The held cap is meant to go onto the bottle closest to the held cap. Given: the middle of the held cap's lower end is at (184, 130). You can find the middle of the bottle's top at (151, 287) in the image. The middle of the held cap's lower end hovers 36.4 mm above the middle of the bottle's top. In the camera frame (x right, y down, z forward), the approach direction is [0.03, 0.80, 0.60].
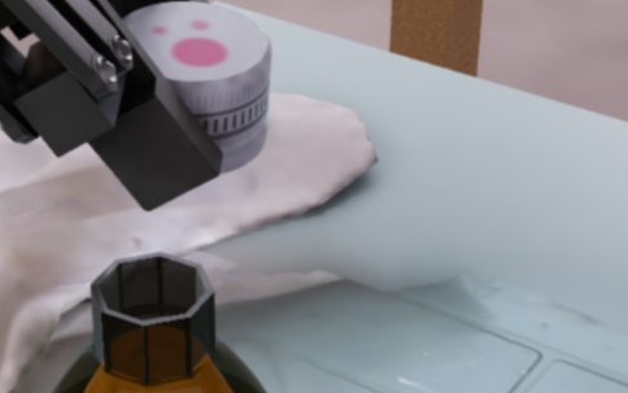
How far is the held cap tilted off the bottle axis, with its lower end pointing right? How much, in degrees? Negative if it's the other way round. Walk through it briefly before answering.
Lower end at (184, 130)
10 mm back along its center line: (187, 82)
If it were straight, that would be at (183, 81)
The difference has a component of 3.9 px right
At about 5.76 px/mm, that's 3.9 / 5.76 = 0.7 mm
Its rear end leans asin(0.7 / 10) = 4° that way, so its lower end points left
So: -4

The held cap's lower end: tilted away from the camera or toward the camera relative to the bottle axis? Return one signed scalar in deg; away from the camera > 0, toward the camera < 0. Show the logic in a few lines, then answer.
If it were straight, the held cap would be seen about 59° from end-on
It's seen about 57° from end-on
Its rear end leans 59 - 57 = 2° toward the camera, so its lower end points away from the camera
So: 2

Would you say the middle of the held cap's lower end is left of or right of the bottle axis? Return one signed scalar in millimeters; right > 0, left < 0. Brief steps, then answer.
Lower end at (184, 130), bottle at (151, 287)
Gap along the axis ≈ 36.4 mm
Pushed straight on, it lands at (189, 295)
Its miss has a component of 37.6 px right
Scale that way ≈ 5.28 px/mm
Offset = 37.6 / 5.28 = 7.1 mm
So: 7.1

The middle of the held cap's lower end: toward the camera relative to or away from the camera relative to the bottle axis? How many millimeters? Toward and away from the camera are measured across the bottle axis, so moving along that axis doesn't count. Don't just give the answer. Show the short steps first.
Lower end at (184, 130), bottle at (151, 287)
Gap along the axis ≈ 36.4 mm
Pushed straight on, it lands at (189, 295)
Its miss has a component of 9.2 px toward the camera
Scale that way ≈ 3.14 px/mm
Offset = 9.2 / 3.14 = 2.9 mm
So: 2.9 mm toward
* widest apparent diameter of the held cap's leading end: 164 px
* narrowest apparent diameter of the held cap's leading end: 90 px
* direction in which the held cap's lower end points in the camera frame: [-0.04, 0.78, 0.63]
